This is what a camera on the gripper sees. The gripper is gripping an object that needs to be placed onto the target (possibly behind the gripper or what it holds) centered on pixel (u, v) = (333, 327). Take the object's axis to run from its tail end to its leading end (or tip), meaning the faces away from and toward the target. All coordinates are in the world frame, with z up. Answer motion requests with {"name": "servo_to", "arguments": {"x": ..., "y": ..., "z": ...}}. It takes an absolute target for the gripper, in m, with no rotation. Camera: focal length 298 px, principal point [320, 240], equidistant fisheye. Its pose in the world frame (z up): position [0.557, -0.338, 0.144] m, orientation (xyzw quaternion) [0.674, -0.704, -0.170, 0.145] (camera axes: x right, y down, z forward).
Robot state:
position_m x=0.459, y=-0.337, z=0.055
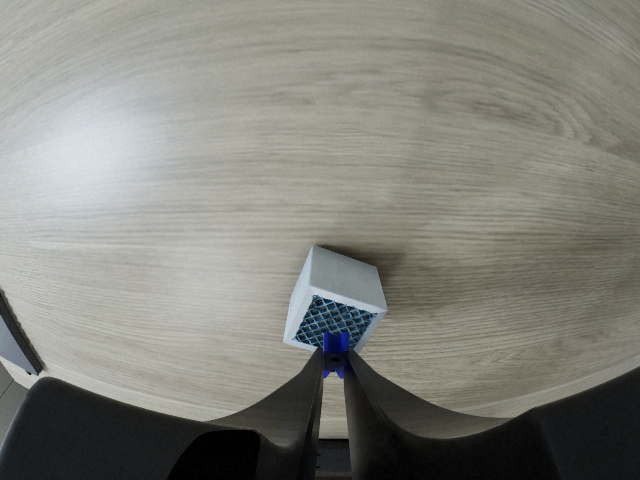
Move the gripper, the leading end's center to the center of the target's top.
{"name": "servo_to", "arguments": {"x": 0.459, "y": -0.337, "z": 0.040}}

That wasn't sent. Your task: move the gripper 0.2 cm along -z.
{"name": "servo_to", "arguments": {"x": 0.459, "y": -0.337, "z": 0.053}}
